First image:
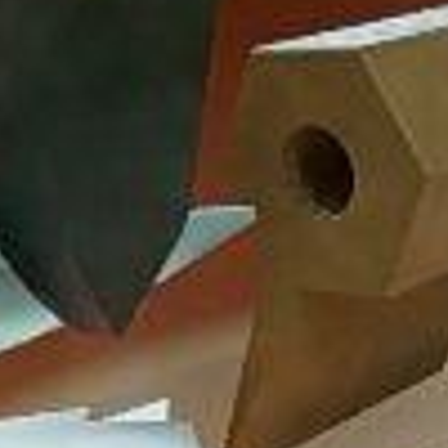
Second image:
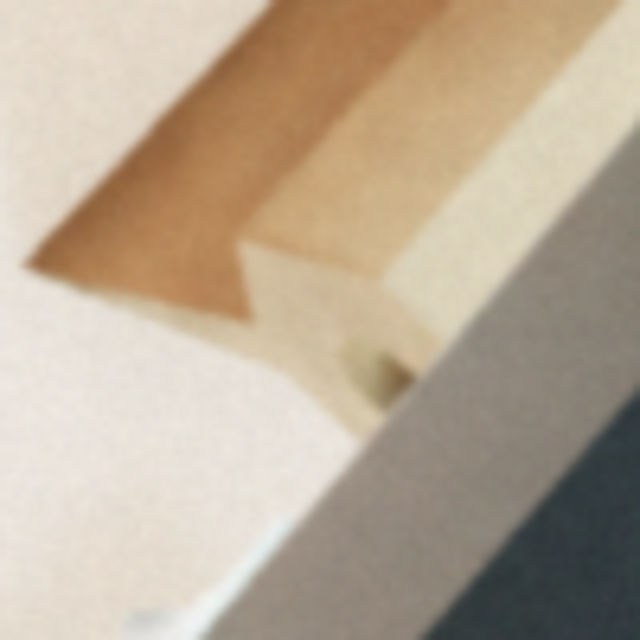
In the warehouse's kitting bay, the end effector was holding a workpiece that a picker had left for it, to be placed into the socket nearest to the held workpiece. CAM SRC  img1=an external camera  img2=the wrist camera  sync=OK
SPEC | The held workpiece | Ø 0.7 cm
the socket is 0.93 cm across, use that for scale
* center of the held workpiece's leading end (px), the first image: (248, 214)
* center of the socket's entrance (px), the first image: (316, 172)
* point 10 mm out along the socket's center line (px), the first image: (243, 196)
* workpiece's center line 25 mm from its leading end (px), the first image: (62, 277)
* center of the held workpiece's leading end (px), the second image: (290, 522)
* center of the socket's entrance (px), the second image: (394, 392)
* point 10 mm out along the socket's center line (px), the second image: (293, 509)
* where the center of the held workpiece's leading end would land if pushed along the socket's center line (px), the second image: (393, 402)
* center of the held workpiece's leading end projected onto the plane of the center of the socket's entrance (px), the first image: (323, 189)
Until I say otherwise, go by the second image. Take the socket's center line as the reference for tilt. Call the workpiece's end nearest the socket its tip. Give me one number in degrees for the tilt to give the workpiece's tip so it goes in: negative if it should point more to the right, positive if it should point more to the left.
-10°
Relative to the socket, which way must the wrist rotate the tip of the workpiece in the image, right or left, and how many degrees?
Right, 10 degrees
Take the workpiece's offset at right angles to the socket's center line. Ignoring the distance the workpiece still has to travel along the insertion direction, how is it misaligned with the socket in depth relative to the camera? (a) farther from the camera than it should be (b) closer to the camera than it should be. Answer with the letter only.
a
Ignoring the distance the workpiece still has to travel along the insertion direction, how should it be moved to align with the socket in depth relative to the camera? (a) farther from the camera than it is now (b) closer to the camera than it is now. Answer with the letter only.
b
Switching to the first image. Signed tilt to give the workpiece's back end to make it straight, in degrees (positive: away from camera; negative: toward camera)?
+10°
